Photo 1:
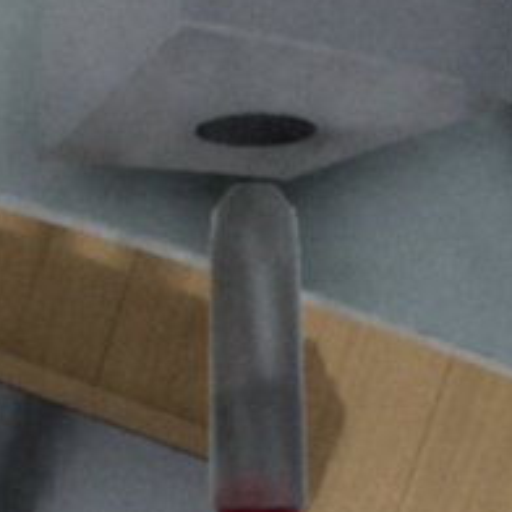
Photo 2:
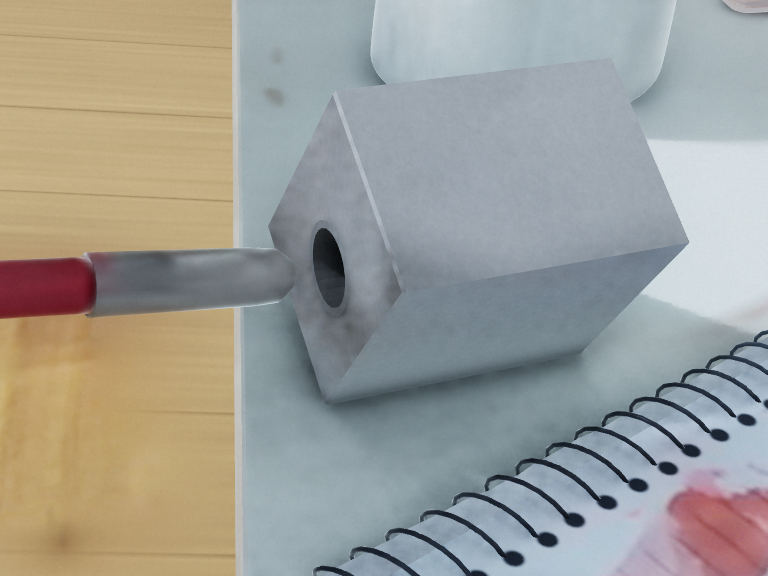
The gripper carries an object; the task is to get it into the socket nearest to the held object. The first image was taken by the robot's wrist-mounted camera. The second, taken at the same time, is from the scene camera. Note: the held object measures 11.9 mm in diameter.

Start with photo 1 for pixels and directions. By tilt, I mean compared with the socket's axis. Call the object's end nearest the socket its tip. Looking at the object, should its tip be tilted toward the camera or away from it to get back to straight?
toward
